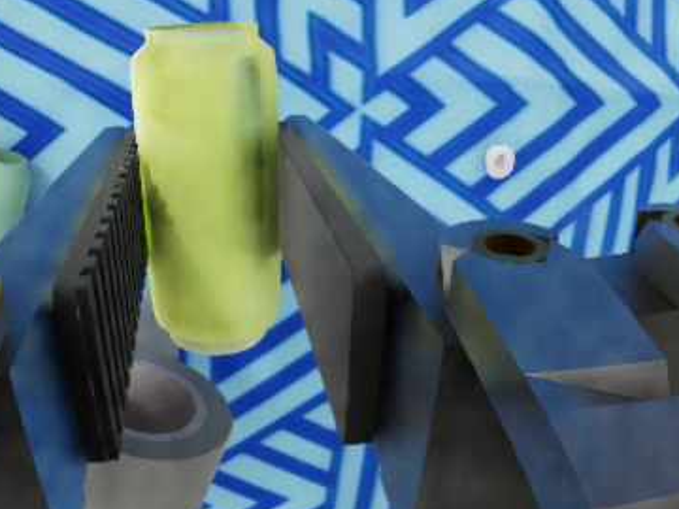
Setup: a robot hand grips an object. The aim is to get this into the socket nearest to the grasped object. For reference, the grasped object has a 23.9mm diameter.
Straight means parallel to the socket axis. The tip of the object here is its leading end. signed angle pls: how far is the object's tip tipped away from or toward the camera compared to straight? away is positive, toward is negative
+7°

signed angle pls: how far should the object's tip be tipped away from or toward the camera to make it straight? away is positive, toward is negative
-7°

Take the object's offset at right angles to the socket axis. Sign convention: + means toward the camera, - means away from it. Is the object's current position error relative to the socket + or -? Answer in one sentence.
The error is +.

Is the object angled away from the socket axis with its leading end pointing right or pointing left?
right

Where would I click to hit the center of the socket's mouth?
(139, 395)

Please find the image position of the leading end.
(218, 328)

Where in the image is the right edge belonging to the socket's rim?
(196, 413)

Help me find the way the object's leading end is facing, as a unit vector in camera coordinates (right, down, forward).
[0.05, 0.94, 0.33]

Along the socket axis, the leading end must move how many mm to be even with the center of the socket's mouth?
22 mm

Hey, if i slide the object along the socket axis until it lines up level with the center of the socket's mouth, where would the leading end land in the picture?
(187, 416)

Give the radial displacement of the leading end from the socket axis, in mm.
11 mm
